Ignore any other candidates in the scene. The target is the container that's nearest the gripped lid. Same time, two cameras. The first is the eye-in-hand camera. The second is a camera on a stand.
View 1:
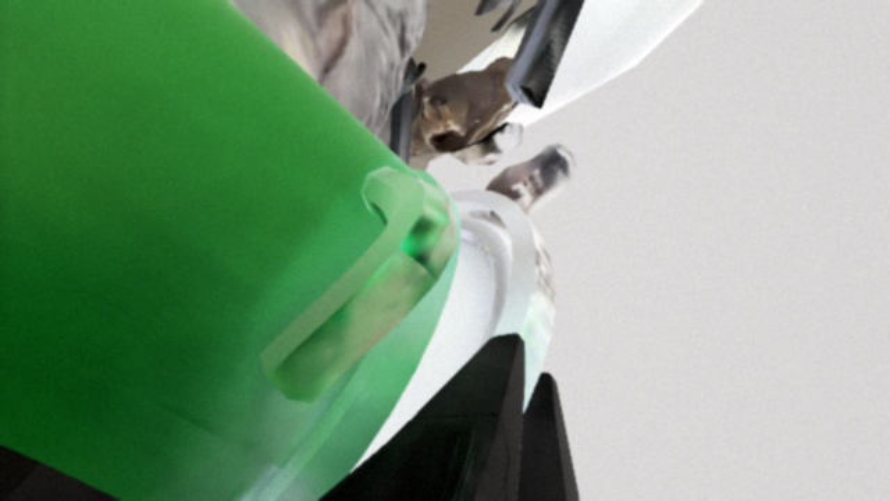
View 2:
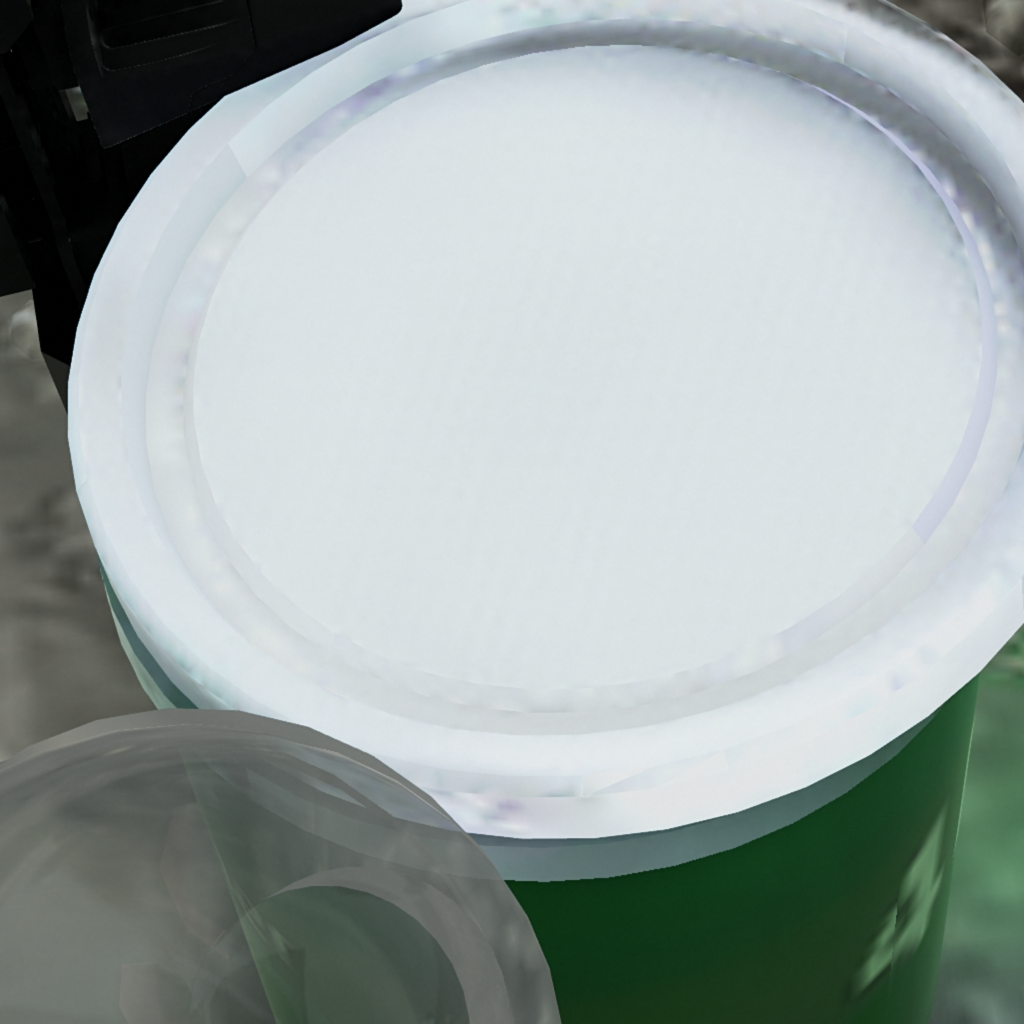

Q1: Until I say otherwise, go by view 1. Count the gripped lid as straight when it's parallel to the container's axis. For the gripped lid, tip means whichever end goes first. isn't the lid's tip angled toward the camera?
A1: yes

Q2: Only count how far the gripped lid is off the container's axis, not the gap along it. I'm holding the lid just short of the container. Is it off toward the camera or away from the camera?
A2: It's off toward the camera.

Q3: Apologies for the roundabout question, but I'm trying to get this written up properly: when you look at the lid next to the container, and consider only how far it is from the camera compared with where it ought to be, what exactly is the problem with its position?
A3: It's too close to the camera

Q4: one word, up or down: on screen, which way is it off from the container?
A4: up

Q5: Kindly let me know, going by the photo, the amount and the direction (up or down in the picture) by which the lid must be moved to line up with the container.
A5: Down, 11.6 mm

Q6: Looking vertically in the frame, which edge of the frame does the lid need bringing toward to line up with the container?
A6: The bottom edge

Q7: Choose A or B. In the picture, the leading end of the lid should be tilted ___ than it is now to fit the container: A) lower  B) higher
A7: A

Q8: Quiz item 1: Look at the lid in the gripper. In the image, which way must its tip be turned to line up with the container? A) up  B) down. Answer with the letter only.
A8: B

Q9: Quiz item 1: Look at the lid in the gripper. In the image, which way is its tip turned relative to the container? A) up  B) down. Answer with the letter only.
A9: A
